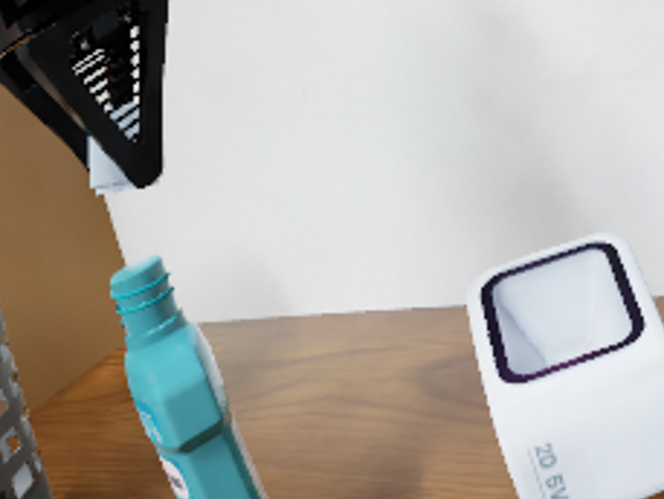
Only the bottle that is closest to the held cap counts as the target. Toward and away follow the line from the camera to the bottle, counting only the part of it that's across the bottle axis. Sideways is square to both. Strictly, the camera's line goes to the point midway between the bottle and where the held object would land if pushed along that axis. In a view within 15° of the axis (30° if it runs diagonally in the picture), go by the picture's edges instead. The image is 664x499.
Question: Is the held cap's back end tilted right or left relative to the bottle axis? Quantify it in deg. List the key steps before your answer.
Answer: Lower end at [127, 189]
30 mm back along its center line: [124, 112]
If it were straight, that would be at [109, 116]
The difference has a component of 16.1 px right
At about 2.28 px/mm, that's 16.1 / 2.28 = 7.1 mm
Its back end leans asin(7.1 / 30) = 14° that way, so its lower end points left
Final answer: Right, 14°
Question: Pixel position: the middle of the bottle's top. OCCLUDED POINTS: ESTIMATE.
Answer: [134, 266]
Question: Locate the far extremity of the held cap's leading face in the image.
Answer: [126, 189]
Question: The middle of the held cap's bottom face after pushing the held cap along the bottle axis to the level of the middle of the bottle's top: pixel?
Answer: [147, 259]
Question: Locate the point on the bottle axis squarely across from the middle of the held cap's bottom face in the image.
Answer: [114, 196]
